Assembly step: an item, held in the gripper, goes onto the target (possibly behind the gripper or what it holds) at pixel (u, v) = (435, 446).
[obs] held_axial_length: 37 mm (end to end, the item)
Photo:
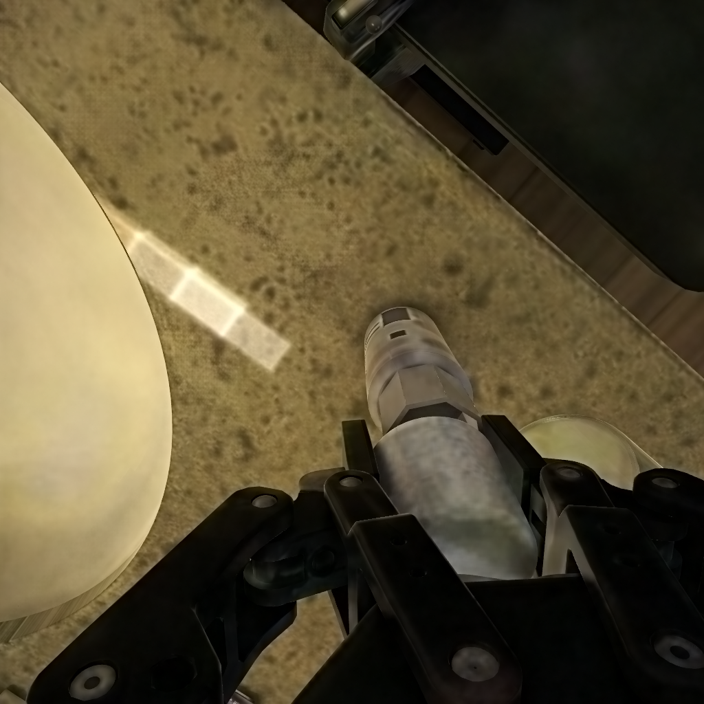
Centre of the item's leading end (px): (429, 466)
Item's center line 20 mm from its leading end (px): (444, 516)
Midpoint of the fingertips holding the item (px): (421, 448)
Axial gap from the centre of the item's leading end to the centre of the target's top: 6.0 mm
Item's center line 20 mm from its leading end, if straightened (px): (440, 504)
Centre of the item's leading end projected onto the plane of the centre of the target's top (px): (427, 456)
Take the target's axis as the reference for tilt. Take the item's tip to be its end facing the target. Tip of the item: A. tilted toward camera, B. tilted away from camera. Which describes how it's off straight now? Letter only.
A
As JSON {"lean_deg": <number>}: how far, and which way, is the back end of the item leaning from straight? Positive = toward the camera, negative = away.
{"lean_deg": -11}
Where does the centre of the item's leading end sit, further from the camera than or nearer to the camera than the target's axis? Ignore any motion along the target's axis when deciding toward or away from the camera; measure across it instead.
Further
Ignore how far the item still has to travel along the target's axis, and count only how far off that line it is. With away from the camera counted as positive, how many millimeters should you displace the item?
-2.4 mm
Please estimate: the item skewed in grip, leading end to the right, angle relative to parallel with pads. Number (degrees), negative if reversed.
1
